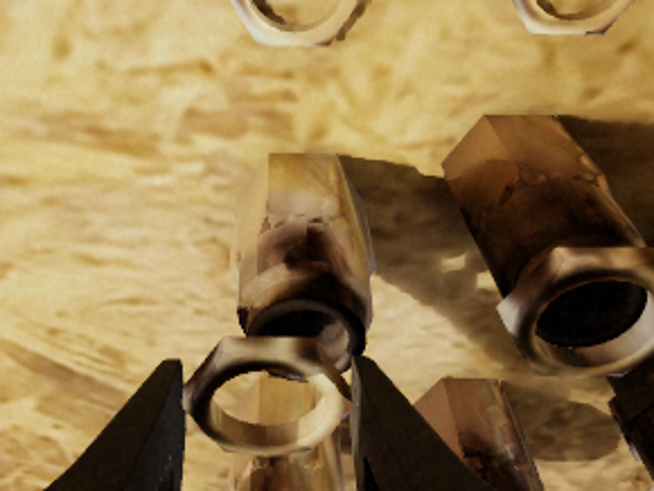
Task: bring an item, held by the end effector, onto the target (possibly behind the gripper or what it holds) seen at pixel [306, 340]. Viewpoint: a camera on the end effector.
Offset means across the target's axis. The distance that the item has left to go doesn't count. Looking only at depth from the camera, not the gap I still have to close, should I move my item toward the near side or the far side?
Toward the near side.
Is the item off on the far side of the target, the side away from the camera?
Yes
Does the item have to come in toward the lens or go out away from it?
in
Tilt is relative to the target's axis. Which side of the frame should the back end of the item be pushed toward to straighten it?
Left
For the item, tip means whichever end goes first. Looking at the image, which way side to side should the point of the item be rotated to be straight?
Right
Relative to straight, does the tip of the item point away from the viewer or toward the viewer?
toward
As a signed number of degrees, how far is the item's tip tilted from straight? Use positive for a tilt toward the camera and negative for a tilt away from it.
+1.7°
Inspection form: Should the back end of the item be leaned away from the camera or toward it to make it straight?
The back end should be leaned 1.7° toward the camera.
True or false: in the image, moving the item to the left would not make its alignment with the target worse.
False
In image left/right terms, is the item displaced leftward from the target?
Yes
